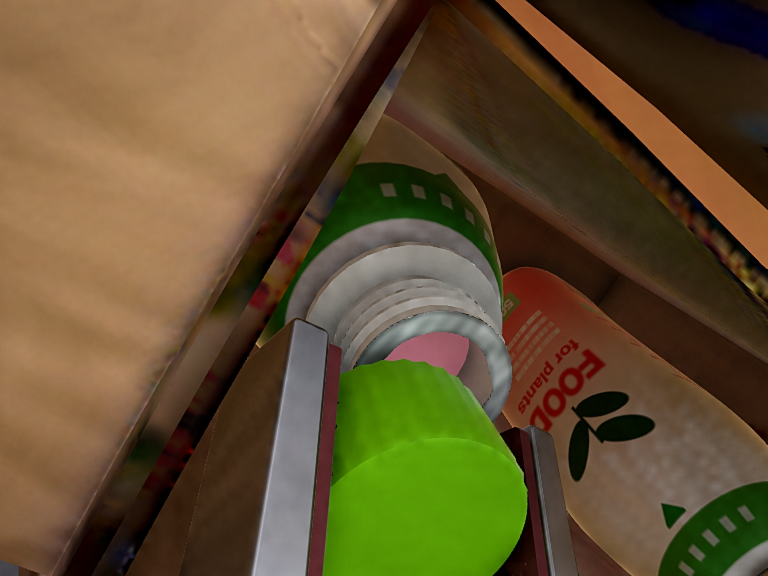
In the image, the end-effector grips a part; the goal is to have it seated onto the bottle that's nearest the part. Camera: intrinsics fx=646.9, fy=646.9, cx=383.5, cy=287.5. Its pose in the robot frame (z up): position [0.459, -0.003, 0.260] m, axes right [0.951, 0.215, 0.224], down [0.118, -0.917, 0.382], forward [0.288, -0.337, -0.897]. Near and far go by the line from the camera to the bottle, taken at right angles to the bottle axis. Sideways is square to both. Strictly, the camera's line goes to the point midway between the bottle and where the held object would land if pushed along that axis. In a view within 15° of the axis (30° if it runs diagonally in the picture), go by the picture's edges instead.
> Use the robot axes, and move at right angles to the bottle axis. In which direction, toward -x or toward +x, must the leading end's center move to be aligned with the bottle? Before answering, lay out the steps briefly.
Move to the right ≈ 10.5 mm, along [0.83, 0.55, 0.00]
Move further from the camera ≈ -4.1 mm, along [0.55, -0.83, 0.00]
x: 10.5 × 0.83 + -4.1 × 0.55 = 6.5 mm
Answer: +x

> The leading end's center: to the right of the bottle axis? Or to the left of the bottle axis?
Left

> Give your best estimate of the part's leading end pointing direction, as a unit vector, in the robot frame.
[-0.06, 0.03, -1.00]

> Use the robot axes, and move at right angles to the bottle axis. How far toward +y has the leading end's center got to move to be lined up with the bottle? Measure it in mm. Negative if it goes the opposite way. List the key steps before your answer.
Move to the right ≈ 10.5 mm, along [0.83, 0.55, 0.00]
Move further from the camera ≈ -4.1 mm, along [0.55, -0.83, 0.00]
y: 10.5 × 0.55 + -4.1 × -0.83 = 9.2 mm
Answer: +9.2

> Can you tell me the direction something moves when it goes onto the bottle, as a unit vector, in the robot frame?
[0.00, 0.00, -1.00]

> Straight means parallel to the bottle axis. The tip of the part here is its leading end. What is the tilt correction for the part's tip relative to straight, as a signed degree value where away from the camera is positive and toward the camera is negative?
+3°

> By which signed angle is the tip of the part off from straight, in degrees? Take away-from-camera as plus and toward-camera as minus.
-3°

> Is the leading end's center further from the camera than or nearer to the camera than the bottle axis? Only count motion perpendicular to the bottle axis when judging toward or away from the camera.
Further

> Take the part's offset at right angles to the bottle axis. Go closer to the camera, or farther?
Closer.

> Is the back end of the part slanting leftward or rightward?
It slants rightward.
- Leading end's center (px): [381, 454]
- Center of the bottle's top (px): [431, 389]
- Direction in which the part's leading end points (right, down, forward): [-0.28, -0.41, 0.87]
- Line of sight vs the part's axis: 42°
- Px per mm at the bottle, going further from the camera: 5.6
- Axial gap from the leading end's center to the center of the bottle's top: 3.4 mm
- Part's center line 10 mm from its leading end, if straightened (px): [398, 501]
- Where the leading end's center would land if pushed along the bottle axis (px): [375, 439]
